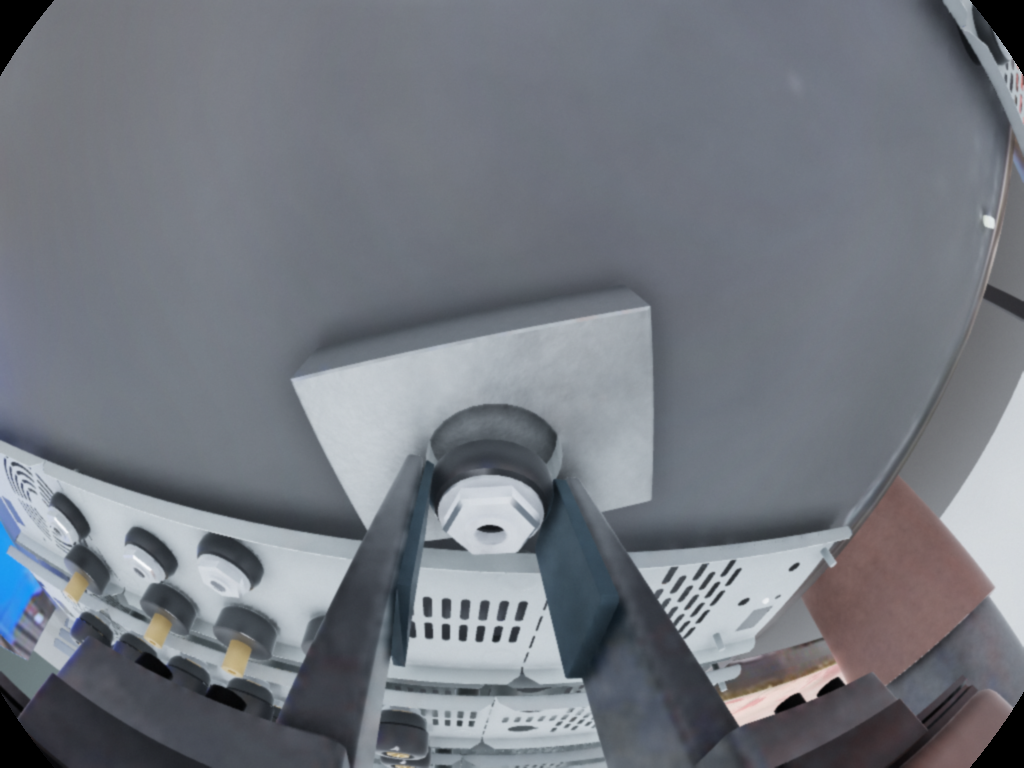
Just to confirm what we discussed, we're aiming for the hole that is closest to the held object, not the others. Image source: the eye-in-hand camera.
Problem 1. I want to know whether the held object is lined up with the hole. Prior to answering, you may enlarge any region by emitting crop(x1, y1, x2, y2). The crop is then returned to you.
crop(430, 330, 660, 560)
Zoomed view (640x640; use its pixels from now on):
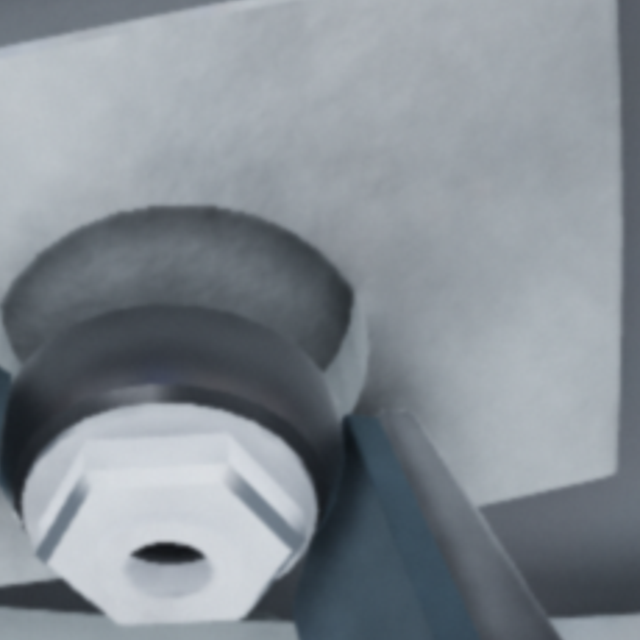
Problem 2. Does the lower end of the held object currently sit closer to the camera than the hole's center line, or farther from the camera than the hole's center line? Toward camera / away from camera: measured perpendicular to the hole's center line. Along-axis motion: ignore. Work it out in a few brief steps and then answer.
Leading end at (171, 439), hole at (179, 368)
Gap along the axis ≈ 4.0 mm
Pushed straight in, it lands at (170, 409)
Its miss has a component of 40.8 px farther from the camera
Scale that way ≈ 8.62 px/mm
Offset = 40.8 / 8.62 = 4.7 mm
Answer: Farther
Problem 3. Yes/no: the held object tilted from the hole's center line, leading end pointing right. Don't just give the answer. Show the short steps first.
Leading end at (171, 439)
10 mm back along its center line: (169, 523)
If it were straight, that would be at (173, 521)
The difference has a component of 4.7 px left
At about 12.44 px/mm, that's 4.7 / 12.44 = 0.4 mm
Its tail end leans asin(0.4 / 10) = 2° that way, so its leading end points right
Answer: Yes
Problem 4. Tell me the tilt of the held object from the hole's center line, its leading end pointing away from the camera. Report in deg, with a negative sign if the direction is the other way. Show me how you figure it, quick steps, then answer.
If it were straight, the held object would be seen about 42° from end-on
It's seen about 44° from end-on
Its tail end leans 44 - 42 = 2° farther from the camera, so its leading end points closer to the camera
Answer: -2
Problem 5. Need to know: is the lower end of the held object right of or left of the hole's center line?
Left
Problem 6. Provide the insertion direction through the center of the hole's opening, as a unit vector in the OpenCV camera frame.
[-0.06, -0.47, 0.88]
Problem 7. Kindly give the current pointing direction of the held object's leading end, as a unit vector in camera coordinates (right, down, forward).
[-0.02, -0.49, 0.87]
